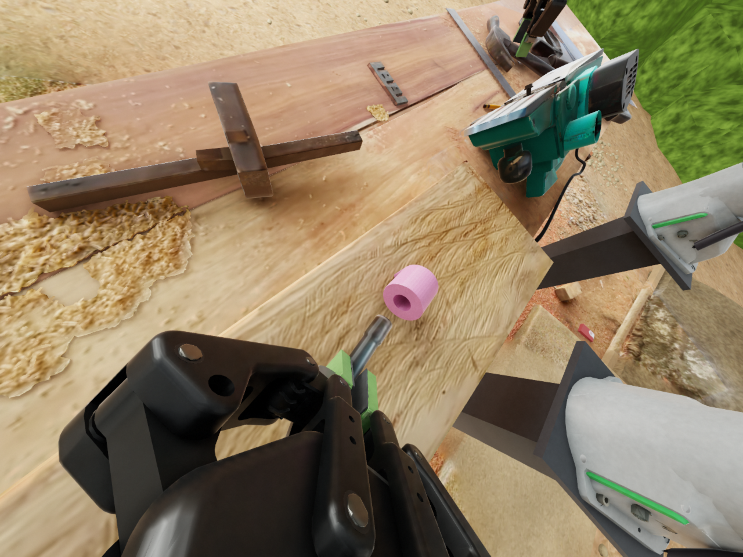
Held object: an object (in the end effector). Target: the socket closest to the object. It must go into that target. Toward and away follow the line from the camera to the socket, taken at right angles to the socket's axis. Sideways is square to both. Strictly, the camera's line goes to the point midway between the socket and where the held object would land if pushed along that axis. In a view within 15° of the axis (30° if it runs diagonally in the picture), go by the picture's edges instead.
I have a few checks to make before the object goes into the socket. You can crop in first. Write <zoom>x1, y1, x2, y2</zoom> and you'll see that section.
<zoom>320, 280, 420, 380</zoom>
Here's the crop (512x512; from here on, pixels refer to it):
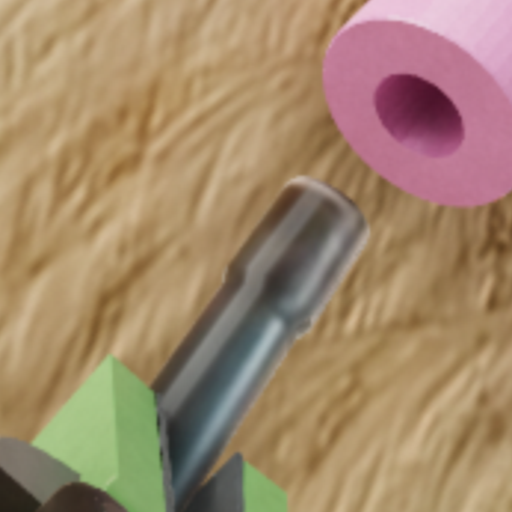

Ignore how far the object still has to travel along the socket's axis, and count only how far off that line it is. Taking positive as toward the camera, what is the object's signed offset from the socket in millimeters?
-8.5 mm

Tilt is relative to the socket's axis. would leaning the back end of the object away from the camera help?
no

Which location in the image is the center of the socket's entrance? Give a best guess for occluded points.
x=418, y=116

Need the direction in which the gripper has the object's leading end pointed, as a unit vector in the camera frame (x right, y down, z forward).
[0.54, -0.64, 0.54]

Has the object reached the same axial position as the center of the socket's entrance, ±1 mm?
no

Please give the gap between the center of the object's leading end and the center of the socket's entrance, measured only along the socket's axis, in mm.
17.7

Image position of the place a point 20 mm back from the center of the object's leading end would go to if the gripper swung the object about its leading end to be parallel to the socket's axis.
x=251, y=301

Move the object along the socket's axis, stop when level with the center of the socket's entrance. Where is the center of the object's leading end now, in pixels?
x=388, y=137
